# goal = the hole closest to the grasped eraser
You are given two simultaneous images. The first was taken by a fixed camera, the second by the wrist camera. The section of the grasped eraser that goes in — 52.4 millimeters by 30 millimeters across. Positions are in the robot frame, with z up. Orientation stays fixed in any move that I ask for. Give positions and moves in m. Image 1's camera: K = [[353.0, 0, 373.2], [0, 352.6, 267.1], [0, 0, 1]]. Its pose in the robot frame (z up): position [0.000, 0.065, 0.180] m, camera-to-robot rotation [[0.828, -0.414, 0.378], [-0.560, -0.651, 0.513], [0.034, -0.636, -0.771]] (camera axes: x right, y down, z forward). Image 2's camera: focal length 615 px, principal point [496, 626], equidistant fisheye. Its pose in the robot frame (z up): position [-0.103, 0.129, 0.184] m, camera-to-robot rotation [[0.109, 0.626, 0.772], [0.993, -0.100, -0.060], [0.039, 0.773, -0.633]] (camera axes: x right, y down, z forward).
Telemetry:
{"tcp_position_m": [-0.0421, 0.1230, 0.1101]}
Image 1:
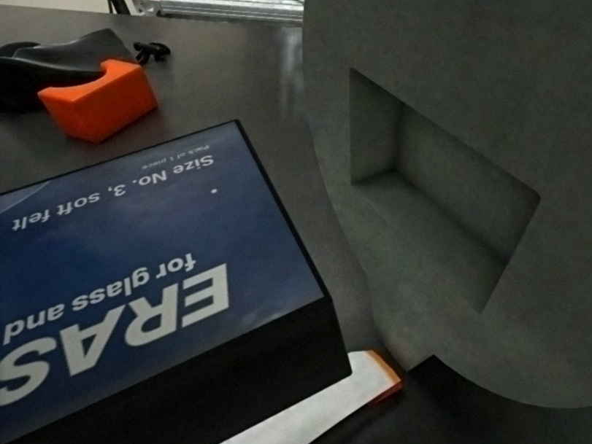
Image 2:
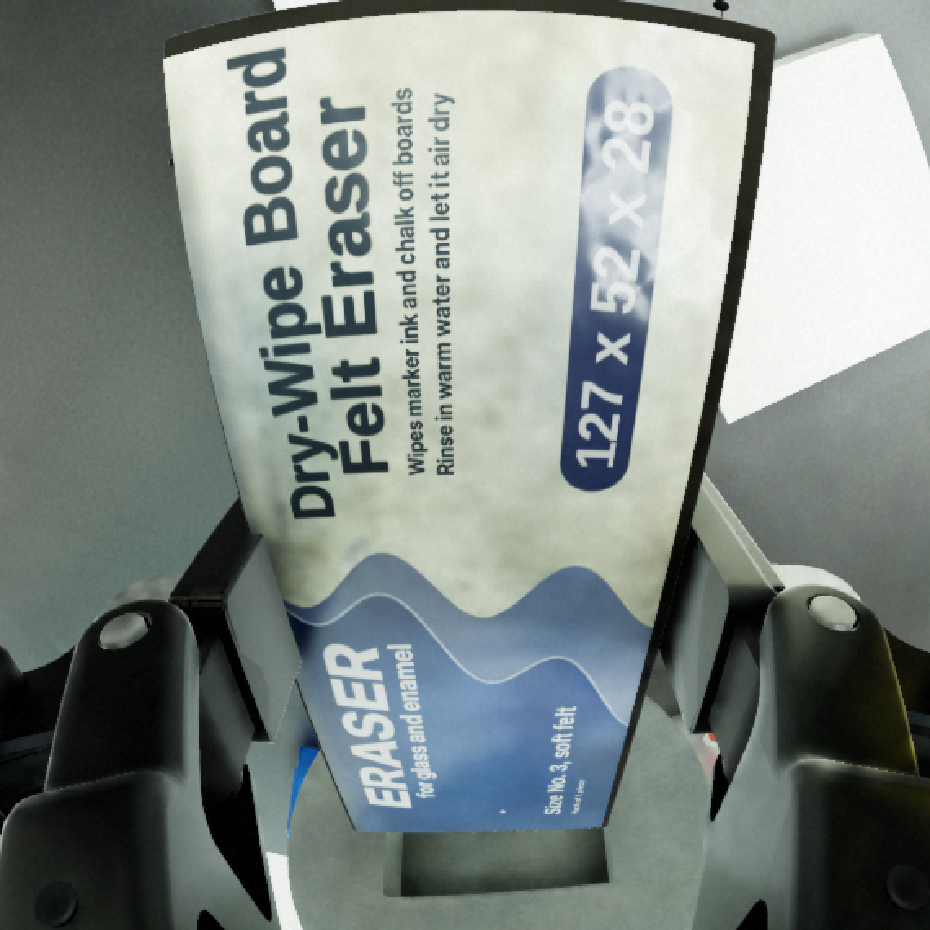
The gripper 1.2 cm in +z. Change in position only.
[0.0000, 0.0000, 0.0120]
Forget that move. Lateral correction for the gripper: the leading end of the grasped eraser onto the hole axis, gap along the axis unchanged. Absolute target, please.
[-0.0421, 0.1227, 0.1112]
